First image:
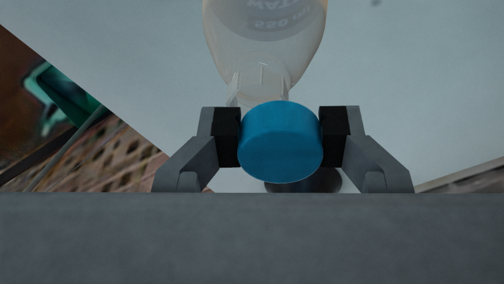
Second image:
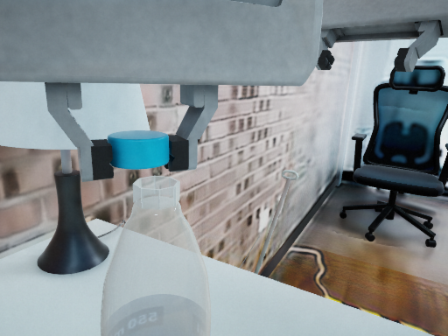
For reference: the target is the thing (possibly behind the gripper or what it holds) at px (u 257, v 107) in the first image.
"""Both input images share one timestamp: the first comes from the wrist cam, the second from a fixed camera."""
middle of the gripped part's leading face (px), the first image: [279, 128]
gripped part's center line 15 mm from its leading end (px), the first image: [279, 159]
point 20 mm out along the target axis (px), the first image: [254, 144]
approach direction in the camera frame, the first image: [0.06, -0.73, 0.68]
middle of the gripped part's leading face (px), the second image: [139, 162]
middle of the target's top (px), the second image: [156, 182]
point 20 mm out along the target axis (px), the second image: [156, 147]
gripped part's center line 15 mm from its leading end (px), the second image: [138, 134]
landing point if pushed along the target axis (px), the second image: [140, 184]
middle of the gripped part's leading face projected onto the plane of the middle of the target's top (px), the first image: [280, 107]
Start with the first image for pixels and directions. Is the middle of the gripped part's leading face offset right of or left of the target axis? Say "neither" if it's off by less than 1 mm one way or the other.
right
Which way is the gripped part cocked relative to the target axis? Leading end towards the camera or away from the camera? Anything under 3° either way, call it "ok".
ok
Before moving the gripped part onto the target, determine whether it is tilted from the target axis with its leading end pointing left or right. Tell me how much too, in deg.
left, 1°
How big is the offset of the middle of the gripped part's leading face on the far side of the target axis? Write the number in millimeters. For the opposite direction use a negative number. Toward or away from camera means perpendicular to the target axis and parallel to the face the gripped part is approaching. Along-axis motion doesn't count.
-1
